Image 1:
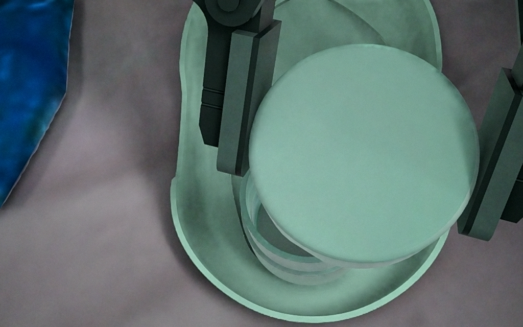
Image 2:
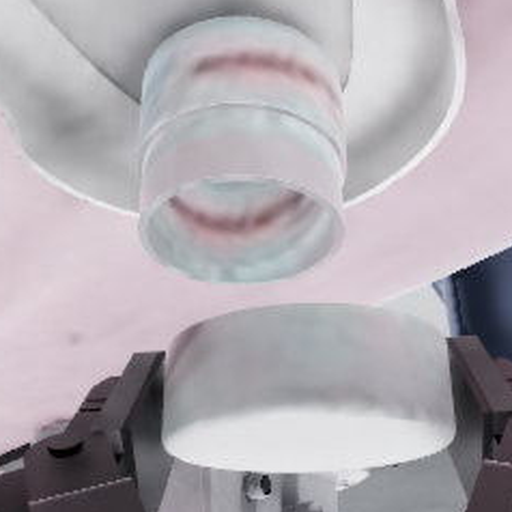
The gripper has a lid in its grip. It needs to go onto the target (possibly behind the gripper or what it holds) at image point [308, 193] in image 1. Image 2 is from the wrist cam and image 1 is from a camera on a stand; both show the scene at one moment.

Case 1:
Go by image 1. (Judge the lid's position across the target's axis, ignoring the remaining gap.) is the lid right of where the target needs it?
yes
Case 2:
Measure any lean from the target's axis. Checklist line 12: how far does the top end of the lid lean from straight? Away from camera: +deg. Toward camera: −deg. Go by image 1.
-5°
